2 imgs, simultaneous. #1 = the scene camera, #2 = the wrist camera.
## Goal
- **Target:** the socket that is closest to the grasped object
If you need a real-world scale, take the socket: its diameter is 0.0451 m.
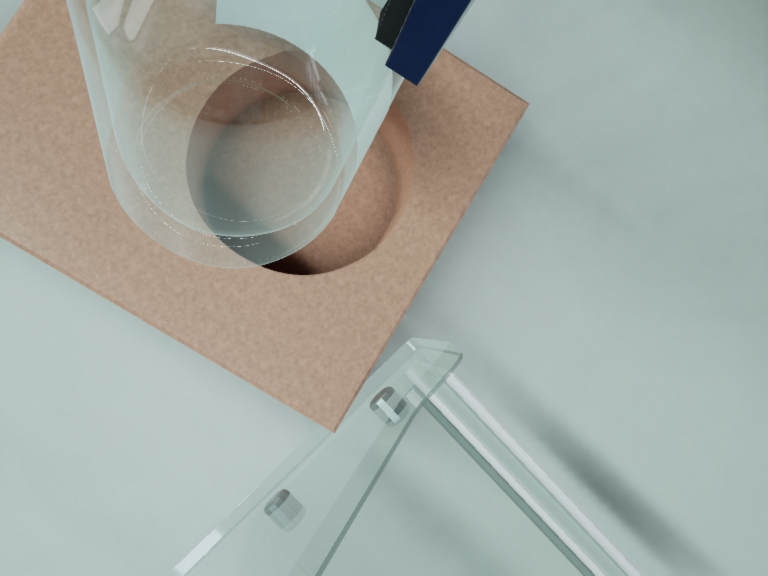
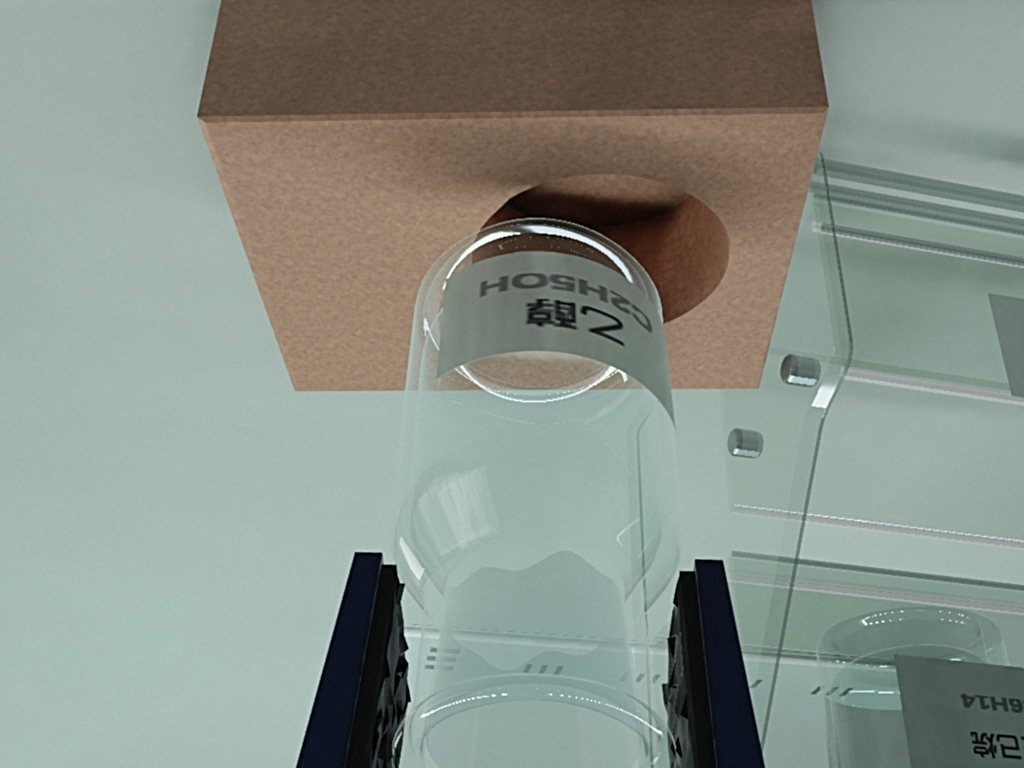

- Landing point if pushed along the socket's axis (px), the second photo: (537, 290)
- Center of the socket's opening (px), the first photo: (302, 162)

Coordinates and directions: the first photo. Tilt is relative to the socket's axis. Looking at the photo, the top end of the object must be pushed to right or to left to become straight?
left

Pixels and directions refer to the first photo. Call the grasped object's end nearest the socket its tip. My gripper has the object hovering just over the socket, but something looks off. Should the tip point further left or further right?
Further right.

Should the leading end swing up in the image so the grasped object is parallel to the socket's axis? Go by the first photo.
Yes
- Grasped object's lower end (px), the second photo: (537, 315)
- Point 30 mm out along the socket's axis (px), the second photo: (602, 409)
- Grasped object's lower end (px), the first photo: (230, 161)
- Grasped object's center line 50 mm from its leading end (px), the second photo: (534, 531)
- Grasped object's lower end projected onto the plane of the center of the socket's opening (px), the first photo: (233, 167)

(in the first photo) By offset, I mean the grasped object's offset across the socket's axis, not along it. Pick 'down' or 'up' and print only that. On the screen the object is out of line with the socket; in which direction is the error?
down

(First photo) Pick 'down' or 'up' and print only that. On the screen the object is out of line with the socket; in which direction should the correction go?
up
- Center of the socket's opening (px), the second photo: (598, 262)
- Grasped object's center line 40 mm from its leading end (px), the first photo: (245, 37)
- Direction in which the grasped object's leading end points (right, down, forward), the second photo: [0.02, -0.68, 0.73]

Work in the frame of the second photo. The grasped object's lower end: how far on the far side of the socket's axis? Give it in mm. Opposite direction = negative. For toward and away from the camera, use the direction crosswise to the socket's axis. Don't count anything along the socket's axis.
8.0
